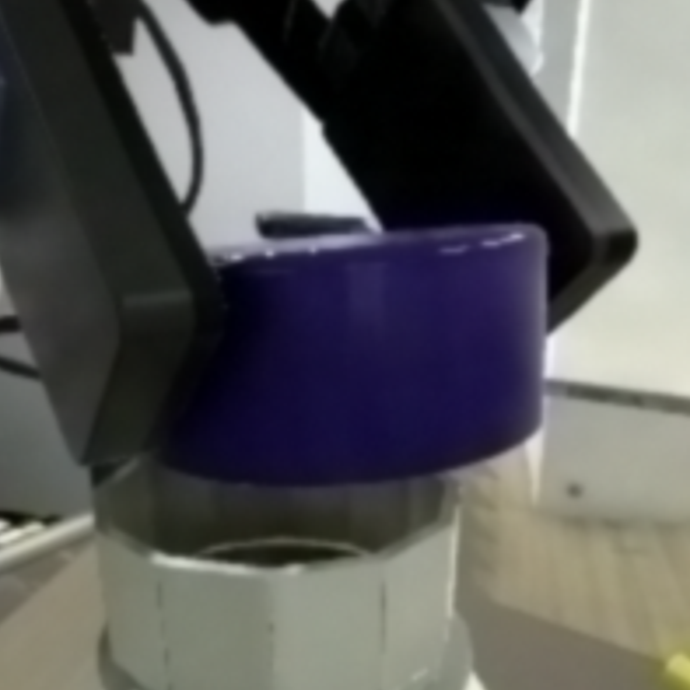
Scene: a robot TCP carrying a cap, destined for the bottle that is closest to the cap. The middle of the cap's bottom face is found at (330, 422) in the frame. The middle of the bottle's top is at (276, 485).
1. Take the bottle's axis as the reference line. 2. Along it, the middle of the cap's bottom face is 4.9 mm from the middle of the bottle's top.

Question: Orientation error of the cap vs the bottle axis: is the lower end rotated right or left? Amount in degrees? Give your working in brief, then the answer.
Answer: Lower end at (330, 422)
10 mm back along its center line: (324, 323)
If it were straight, that would be at (329, 323)
The difference has a component of 5.1 px left
At about 10.21 px/mm, that's 5.1 / 10.21 = 0.5 mm
Its top leans asin(0.5 / 10) = 3° that way, so its lower end points right
Answer: right, 3 degrees
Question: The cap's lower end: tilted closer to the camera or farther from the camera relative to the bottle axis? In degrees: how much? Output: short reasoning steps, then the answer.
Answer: If it were straight, the cap would be seen about 73° from end-on
It's seen about 75° from end-on
Its top leans 75 - 73 = 2° farther from the camera, so its lower end points closer to the camera
Answer: closer, 2 degrees
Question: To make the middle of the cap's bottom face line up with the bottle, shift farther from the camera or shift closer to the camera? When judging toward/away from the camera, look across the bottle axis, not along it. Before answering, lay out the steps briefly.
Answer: Lower end at (330, 422), bottle at (276, 485)
Gap along the axis ≈ 4.9 mm
Pushed straight on, it lands at (330, 466)
Its miss has a component of 18.7 px farther from the camera
Scale that way ≈ 3.56 px/mm
Offset = 18.7 / 3.56 = 5.3 mm
Answer: closer
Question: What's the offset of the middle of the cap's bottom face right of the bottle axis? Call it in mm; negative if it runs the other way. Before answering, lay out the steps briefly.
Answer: Lower end at (330, 422), bottle at (276, 485)
Gap along the axis ≈ 4.9 mm
Pushed straight on, it lands at (330, 466)
Its miss has a component of 53.8 px right
Scale that way ≈ 9.77 px/mm
Offset = 53.8 / 9.77 = 5.5 mm
Answer: 5.5
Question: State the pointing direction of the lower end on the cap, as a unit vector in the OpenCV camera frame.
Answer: [0.08, 0.93, 0.35]
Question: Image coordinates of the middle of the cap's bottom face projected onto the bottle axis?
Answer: (275, 439)
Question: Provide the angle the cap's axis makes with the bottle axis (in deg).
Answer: 4 degrees
